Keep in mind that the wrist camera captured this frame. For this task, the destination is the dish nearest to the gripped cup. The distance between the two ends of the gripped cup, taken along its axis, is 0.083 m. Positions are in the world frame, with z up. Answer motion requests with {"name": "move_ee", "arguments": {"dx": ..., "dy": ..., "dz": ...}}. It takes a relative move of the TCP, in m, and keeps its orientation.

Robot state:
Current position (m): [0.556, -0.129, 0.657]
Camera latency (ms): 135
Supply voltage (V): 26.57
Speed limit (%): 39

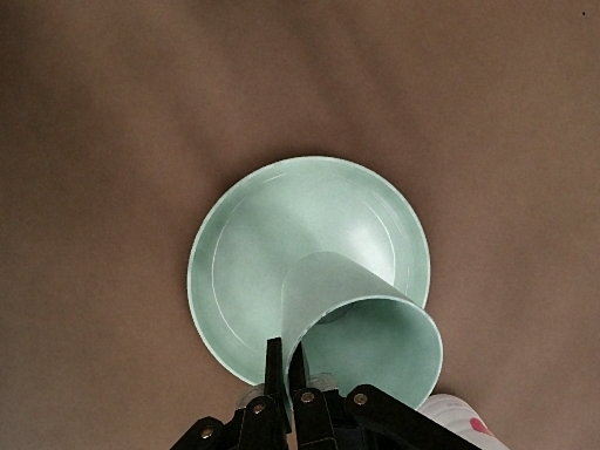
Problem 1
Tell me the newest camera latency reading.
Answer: 135 ms
